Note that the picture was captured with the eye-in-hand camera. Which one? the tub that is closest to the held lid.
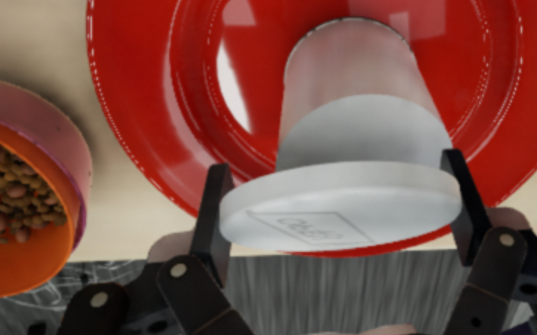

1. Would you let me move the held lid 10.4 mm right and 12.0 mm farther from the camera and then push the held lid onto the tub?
Not yet. Swing the held lid's rear end 32° closer to the camera, pivoting on its leading end. Then make that move, and slide it straight on.
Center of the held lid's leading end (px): [342, 202]
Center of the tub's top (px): [366, 172]
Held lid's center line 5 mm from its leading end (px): [343, 216]
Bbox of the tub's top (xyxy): [274, 94, 454, 235]
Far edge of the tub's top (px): [373, 235]
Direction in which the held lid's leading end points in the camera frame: [-0.10, -0.90, 0.42]
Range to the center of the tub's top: 18.7 cm
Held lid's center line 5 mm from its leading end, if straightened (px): [343, 212]
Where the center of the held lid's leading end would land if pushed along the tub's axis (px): [337, 152]
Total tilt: 32°
